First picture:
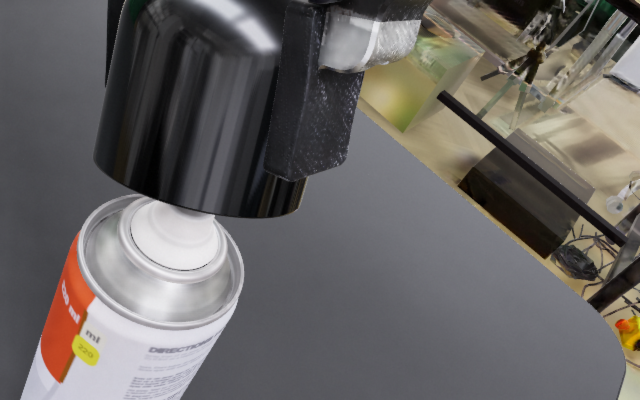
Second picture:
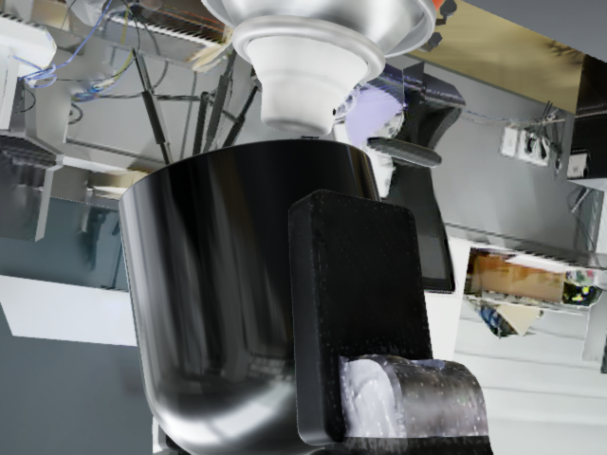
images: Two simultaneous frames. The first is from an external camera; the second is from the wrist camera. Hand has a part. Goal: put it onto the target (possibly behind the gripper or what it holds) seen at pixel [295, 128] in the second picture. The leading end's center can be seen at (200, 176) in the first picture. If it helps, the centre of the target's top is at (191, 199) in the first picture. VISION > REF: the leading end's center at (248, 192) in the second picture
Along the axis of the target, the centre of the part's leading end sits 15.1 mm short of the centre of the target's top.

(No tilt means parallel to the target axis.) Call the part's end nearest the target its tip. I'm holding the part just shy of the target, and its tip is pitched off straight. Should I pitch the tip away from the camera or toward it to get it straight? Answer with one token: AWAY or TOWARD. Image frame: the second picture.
TOWARD
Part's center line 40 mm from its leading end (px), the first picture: (239, 19)
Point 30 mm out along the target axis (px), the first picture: (230, 118)
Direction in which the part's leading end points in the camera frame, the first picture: [-0.28, 0.92, 0.28]
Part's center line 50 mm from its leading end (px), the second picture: (296, 440)
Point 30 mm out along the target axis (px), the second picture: (270, 269)
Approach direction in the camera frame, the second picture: [0.17, -0.98, 0.04]
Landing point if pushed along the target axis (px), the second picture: (260, 122)
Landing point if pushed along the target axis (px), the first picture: (182, 215)
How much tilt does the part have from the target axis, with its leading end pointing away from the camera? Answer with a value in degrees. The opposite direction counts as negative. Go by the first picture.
-22.4
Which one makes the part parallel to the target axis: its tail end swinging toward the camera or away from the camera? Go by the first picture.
Toward
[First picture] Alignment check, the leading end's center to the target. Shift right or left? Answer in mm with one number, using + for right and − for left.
1
